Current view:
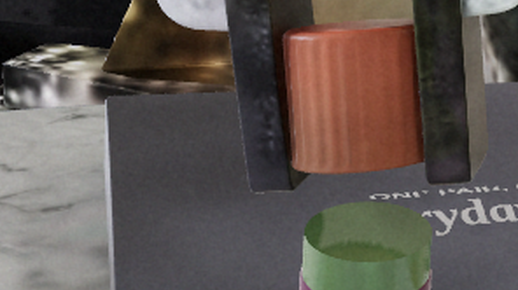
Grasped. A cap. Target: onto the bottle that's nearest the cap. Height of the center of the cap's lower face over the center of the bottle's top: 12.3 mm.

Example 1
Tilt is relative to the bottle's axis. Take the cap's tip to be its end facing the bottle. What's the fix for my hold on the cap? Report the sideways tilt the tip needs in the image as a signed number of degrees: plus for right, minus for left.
-7°
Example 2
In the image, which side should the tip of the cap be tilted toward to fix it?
Left
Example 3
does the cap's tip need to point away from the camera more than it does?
yes
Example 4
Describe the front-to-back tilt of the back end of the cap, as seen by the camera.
Leaning away from the camera
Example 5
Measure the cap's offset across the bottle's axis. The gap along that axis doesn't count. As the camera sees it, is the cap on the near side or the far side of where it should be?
the far side
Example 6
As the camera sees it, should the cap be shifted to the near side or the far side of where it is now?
the near side
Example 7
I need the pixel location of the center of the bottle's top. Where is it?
(369, 230)
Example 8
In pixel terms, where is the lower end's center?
(368, 158)
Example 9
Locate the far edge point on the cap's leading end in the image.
(371, 145)
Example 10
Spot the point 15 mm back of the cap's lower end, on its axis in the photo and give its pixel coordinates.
(361, 67)
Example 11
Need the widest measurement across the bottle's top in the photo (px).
129
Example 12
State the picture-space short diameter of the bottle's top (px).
61
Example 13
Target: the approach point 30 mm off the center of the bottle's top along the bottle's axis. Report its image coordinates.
(378, 59)
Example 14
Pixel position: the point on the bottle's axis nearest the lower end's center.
(373, 162)
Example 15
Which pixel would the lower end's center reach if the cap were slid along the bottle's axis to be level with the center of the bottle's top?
(364, 226)
